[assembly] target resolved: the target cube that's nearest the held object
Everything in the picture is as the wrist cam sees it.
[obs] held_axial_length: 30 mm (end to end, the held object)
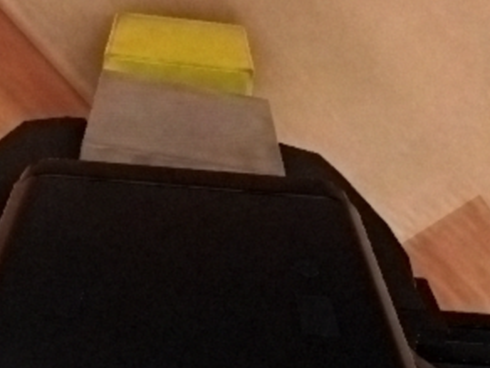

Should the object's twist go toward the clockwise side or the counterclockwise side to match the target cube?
counterclockwise
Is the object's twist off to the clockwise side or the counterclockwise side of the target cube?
clockwise
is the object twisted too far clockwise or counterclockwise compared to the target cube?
clockwise
